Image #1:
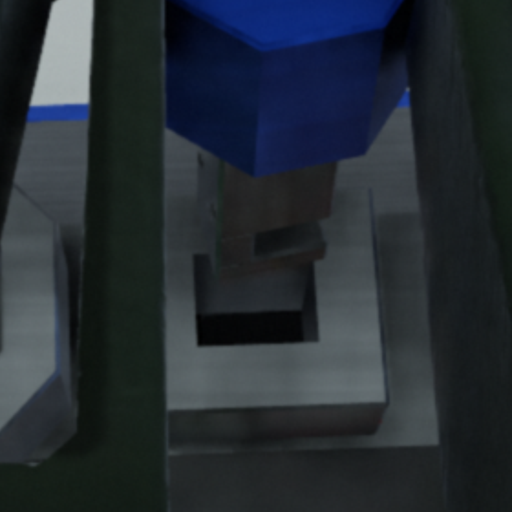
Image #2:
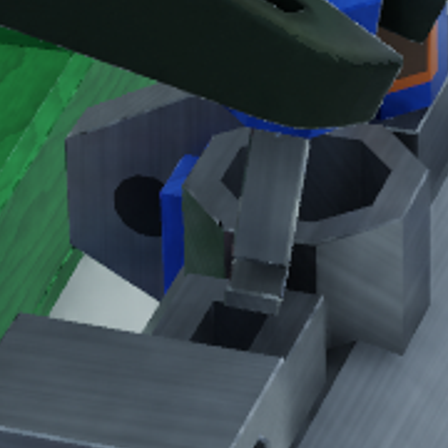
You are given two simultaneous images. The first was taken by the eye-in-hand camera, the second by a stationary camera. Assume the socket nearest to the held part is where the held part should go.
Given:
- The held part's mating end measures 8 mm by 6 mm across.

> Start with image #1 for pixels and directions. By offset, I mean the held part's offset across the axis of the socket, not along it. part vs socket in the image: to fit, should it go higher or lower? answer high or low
low
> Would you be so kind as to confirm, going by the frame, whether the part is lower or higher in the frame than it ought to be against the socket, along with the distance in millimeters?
Higher, 3 mm
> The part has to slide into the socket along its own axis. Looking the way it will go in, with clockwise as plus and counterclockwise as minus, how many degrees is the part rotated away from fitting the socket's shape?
-10°
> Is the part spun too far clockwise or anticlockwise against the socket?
anticlockwise
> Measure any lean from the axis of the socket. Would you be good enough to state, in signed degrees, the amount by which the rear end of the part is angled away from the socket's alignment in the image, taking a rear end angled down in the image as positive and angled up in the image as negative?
-9°
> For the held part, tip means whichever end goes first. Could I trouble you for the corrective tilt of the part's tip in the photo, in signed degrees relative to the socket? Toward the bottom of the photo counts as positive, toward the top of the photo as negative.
-9°
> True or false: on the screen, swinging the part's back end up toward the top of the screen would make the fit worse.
True
